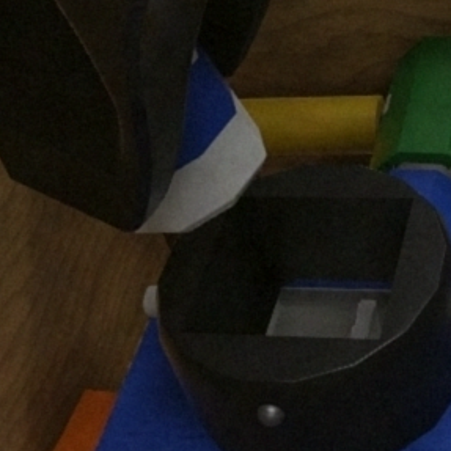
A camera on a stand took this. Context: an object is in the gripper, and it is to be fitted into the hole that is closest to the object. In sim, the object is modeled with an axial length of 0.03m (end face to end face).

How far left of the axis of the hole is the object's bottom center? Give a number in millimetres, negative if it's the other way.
9.6
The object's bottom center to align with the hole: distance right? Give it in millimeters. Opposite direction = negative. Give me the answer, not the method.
9.6
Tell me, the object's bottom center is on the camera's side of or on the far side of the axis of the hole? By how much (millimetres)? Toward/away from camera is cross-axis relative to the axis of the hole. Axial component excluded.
far side, 9.6 mm
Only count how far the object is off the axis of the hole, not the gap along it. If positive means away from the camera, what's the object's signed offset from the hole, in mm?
+9.6 mm
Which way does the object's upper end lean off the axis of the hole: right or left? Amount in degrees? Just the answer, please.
left, 15°
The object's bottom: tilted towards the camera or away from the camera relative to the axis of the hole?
towards
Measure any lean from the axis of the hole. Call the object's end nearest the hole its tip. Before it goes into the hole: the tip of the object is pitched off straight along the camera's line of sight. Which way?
Toward the lens
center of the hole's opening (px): (300, 262)
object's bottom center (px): (206, 189)
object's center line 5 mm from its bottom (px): (187, 164)
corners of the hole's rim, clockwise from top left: (232, 195), (414, 197), (379, 340), (178, 332)
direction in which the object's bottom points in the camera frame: [0.45, 0.74, 0.50]
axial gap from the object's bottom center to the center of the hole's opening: 11.6 mm
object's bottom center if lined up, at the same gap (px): (283, 208)
